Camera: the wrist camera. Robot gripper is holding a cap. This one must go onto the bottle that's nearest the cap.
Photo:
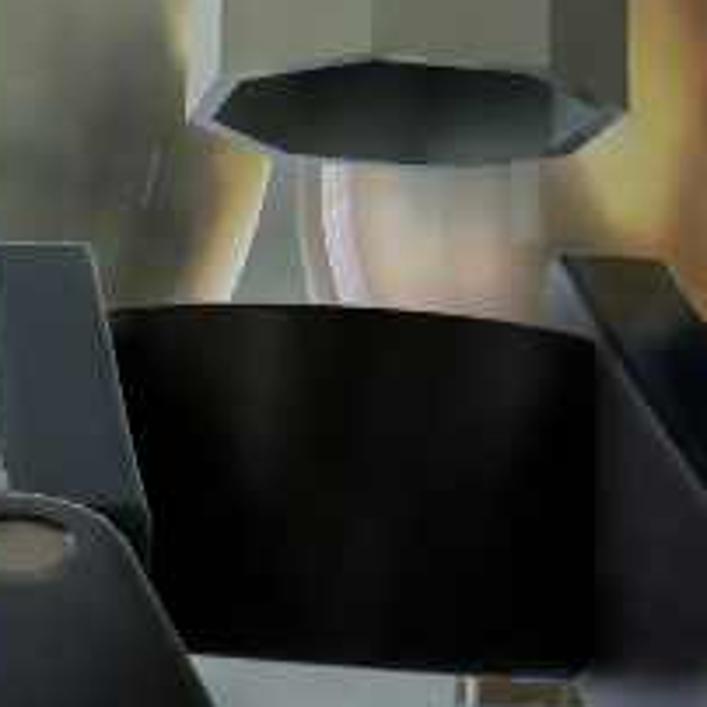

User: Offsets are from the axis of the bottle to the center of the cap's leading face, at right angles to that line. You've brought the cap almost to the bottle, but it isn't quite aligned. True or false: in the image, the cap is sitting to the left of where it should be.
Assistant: True
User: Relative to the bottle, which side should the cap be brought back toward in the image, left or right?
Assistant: Right
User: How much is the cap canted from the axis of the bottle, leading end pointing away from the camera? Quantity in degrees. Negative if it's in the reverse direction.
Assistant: -5
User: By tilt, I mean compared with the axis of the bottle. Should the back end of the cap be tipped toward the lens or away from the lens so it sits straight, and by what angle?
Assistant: Toward the lens, 5°
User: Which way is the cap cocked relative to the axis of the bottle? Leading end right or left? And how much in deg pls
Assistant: Right, 1°
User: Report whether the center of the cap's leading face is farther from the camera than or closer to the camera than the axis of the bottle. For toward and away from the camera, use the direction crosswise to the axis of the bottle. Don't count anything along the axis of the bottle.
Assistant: Farther
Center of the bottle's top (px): (398, 119)
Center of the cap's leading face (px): (340, 330)
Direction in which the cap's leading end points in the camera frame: [0.07, -0.98, 0.16]
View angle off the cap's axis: 85°
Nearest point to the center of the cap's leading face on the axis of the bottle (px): (396, 307)
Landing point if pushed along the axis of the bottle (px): (343, 150)
